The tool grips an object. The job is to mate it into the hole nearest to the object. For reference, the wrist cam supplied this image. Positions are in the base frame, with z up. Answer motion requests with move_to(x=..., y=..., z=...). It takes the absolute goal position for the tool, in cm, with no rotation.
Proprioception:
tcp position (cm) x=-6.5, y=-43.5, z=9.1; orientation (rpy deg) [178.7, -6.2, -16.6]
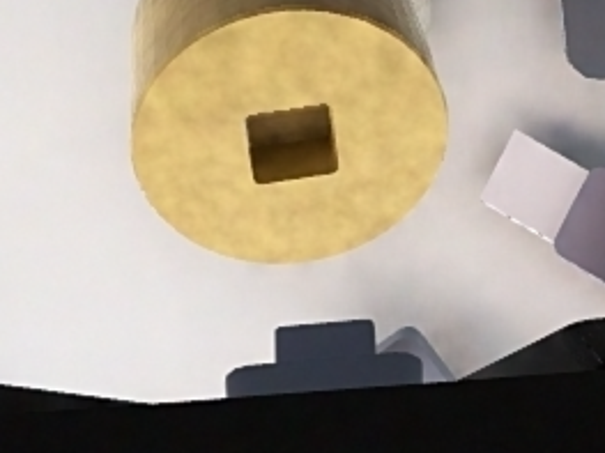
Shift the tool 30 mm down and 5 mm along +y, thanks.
move_to(x=-6.5, y=-43.0, z=6.1)
